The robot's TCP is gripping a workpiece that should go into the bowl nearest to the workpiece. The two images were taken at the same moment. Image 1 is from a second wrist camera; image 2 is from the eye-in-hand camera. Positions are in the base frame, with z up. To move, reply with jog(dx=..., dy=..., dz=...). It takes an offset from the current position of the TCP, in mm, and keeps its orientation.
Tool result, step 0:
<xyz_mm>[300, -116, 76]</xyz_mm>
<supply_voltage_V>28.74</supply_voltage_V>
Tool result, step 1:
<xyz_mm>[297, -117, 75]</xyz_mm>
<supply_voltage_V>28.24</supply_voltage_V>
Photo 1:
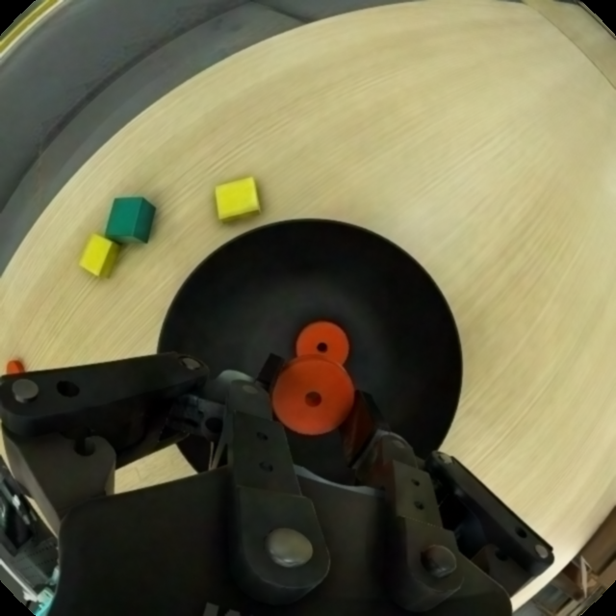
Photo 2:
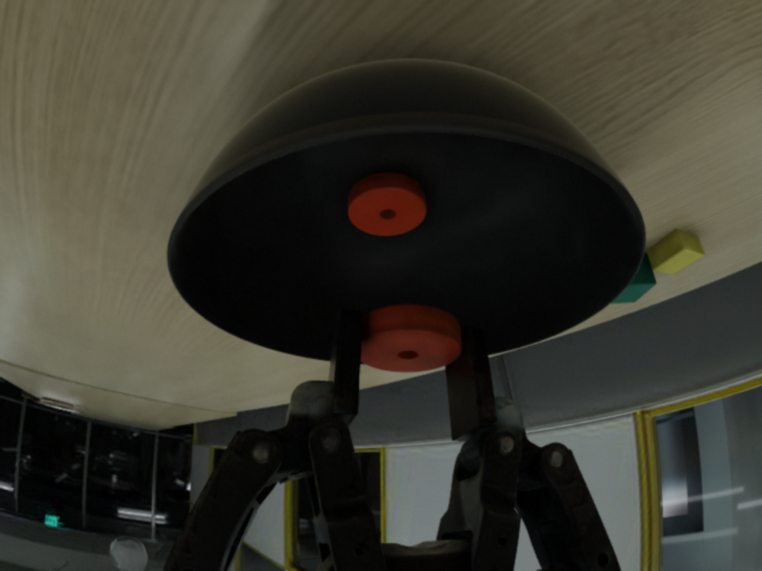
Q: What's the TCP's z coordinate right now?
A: 75 mm
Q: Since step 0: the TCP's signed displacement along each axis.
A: [-3, -1, -1]
